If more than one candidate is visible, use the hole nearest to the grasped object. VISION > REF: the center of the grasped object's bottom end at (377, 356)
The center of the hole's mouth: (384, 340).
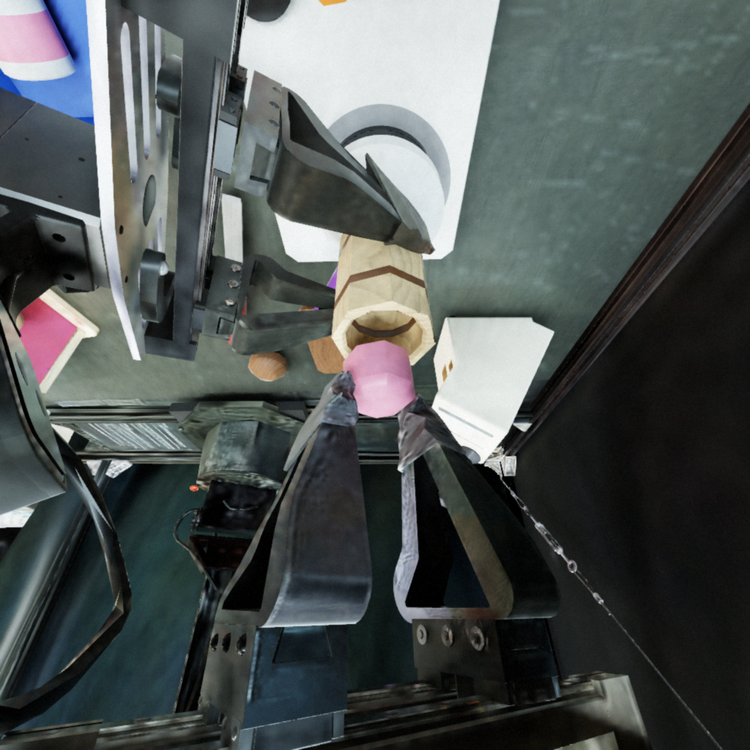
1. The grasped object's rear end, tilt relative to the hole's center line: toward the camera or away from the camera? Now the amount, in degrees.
Toward, 3°
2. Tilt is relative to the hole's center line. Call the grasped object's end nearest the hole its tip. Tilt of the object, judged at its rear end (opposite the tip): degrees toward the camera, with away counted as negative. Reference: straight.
3°
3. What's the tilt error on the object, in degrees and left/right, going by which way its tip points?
3° left
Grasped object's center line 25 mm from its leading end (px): (380, 405)
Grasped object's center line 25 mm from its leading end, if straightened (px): (377, 406)
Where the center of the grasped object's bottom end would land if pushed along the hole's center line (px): (377, 345)
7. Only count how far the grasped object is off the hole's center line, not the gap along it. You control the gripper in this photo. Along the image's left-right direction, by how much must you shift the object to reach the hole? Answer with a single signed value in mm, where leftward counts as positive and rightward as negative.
-3 mm
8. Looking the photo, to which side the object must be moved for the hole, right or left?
Right
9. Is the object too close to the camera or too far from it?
Too far
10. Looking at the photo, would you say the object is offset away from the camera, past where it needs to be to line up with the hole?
Yes
